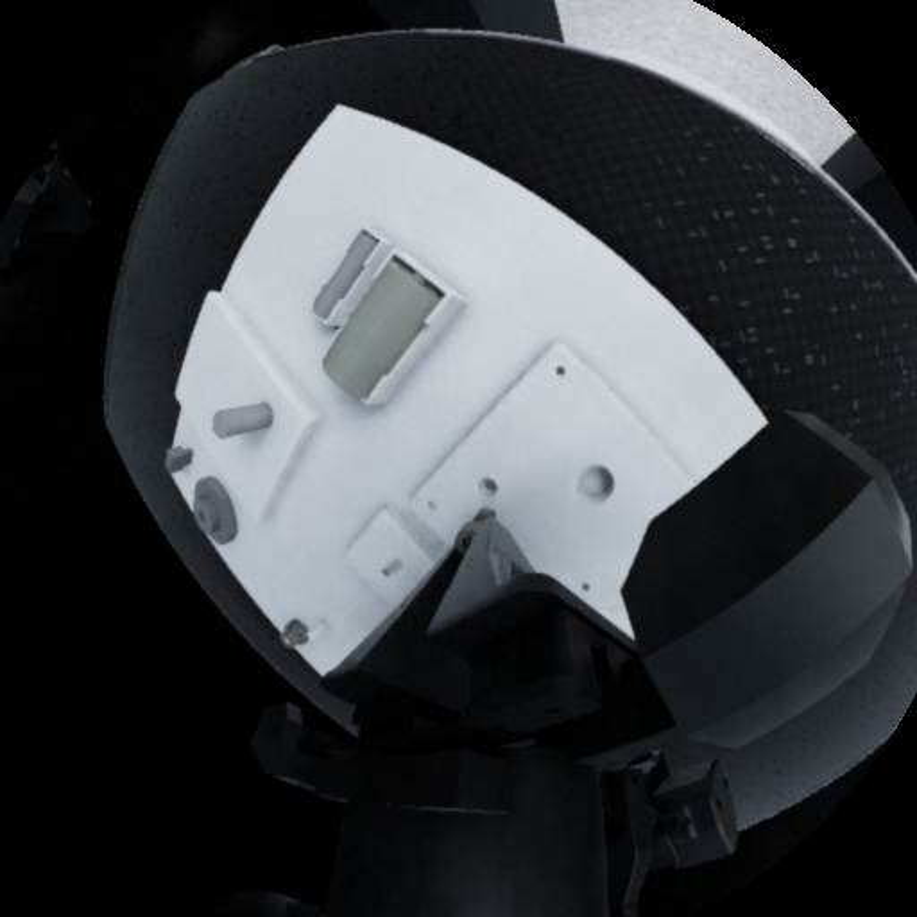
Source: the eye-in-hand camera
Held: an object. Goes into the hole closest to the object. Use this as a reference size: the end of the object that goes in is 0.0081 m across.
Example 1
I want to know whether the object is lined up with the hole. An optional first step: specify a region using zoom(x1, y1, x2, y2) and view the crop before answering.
zoom(410, 420, 590, 600)
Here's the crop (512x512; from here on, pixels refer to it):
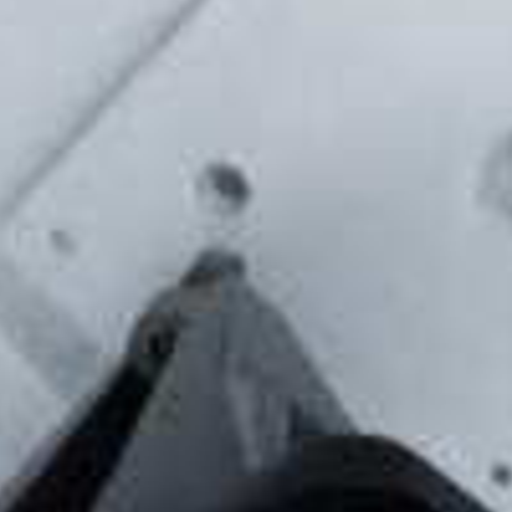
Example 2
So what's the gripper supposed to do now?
Swing the object's tail end 4 degrees left, pivoting on its leading end. Shift the object 2.8 mm left and 9.4 mm up in the image. Then push it straight in.
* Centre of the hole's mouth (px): (221, 191)
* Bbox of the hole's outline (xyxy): [195, 165, 247, 216]
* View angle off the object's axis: 27 degrees
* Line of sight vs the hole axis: 24 degrees
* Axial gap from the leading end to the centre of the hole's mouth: 9.5 mm
